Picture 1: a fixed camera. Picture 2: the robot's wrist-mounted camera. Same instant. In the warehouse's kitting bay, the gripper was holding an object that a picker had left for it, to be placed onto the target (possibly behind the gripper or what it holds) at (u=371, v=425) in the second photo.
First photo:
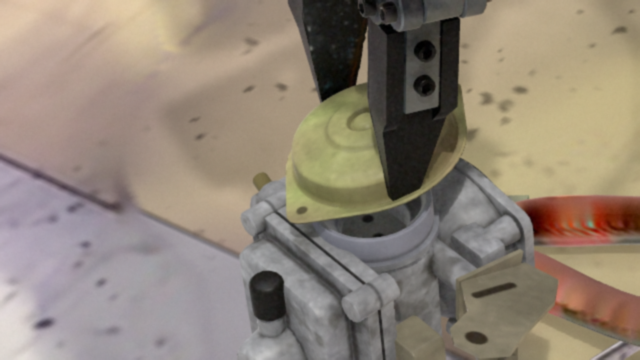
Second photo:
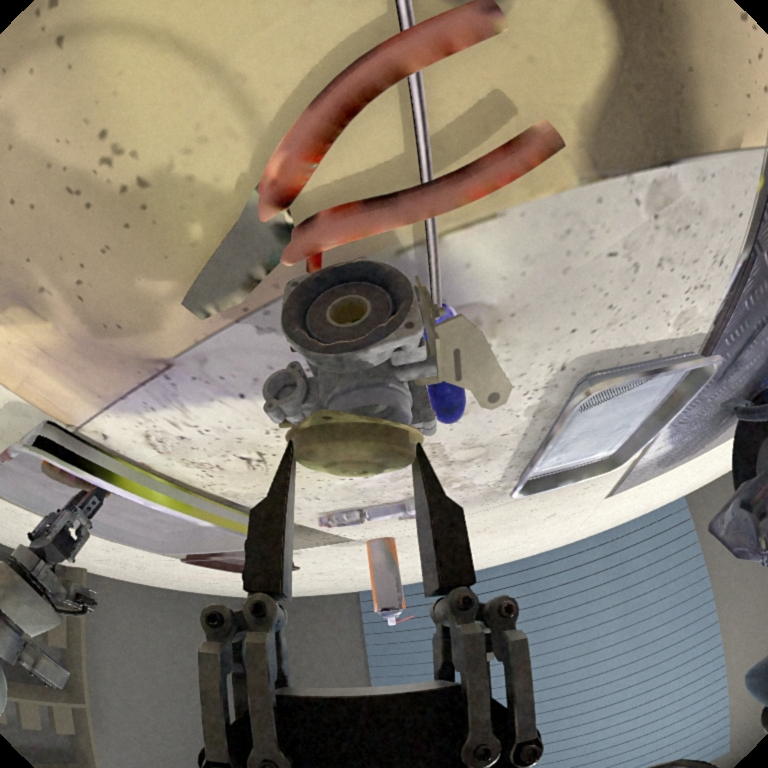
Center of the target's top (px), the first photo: (371, 199)
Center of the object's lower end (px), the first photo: (375, 151)
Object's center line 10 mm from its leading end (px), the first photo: (366, 124)
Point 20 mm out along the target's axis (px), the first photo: (365, 144)
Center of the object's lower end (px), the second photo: (354, 441)
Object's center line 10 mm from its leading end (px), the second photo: (354, 466)
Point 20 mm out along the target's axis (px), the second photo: (377, 470)
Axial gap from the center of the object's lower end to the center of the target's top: 10 mm
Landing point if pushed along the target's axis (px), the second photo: (352, 419)
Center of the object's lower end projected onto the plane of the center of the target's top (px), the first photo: (378, 177)

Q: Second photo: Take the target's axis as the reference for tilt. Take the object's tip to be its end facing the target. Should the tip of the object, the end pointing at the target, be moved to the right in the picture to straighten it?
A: No

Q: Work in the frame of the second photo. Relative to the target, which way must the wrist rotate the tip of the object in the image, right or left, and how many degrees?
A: Left, 6.1 degrees

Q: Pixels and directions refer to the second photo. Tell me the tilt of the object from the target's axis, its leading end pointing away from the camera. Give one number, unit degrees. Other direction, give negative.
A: -9.5

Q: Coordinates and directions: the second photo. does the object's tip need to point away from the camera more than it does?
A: yes

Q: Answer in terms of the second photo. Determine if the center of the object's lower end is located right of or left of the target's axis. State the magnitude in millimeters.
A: 7 mm left

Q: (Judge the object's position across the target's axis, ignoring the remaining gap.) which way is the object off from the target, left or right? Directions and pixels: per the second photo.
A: left

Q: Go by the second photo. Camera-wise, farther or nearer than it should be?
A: Nearer

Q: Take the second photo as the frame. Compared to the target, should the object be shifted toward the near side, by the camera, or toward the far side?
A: Toward the far side, 7 mm.

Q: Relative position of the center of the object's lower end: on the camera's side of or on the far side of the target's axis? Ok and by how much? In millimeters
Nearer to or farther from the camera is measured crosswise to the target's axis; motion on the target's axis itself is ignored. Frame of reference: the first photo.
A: 9 mm to the far side

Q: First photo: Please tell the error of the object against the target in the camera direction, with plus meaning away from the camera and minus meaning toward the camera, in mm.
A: +9 mm
